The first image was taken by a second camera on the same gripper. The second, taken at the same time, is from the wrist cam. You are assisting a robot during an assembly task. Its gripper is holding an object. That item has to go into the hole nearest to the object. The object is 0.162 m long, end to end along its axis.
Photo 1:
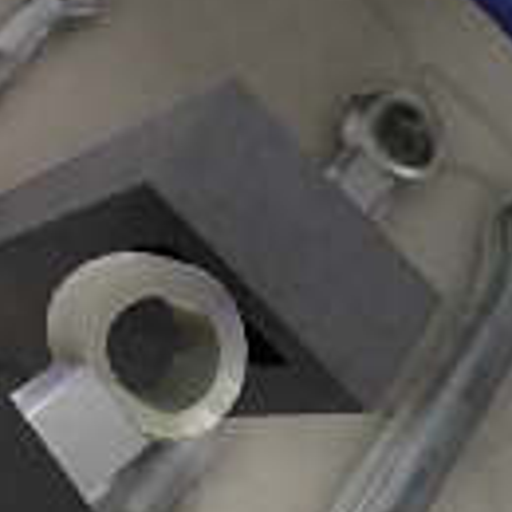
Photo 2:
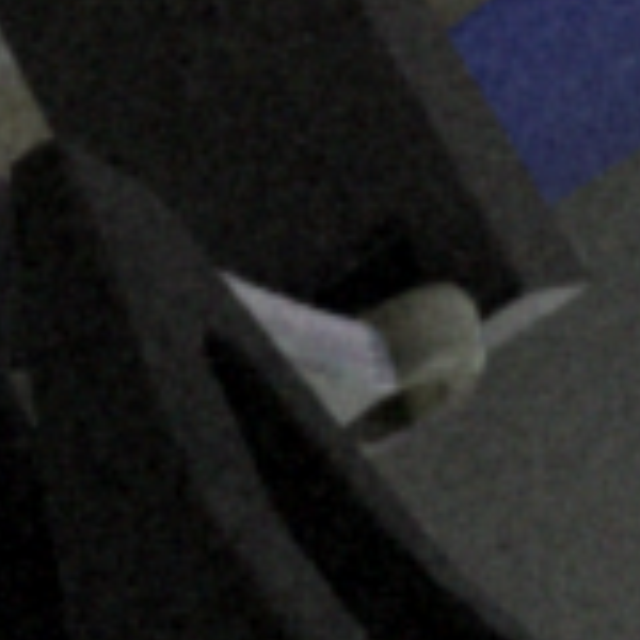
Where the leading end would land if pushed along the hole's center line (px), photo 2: [443, 391]
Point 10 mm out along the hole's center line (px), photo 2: [287, 309]
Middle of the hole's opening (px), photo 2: [329, 304]
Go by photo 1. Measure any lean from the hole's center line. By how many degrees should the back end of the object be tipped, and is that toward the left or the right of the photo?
12.7°, toward the right.
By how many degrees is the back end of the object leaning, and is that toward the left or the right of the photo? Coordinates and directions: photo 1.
12.7°, toward the left.
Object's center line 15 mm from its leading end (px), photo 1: [127, 363]
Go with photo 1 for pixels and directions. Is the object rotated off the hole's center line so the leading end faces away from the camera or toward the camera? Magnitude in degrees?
5.9 degrees toward
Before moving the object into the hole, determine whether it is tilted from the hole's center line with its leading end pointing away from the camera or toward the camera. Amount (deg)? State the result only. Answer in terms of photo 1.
5.9 degrees toward
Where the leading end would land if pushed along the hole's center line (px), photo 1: [242, 253]
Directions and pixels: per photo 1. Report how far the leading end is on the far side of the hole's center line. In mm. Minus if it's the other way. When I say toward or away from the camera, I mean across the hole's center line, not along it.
-16.7
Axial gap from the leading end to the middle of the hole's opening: 6.6 mm
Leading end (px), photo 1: [215, 290]
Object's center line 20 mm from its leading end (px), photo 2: [343, 367]
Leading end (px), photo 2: [418, 397]
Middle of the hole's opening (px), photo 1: [206, 306]
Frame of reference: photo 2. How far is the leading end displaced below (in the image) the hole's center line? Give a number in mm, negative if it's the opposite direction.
+11.6
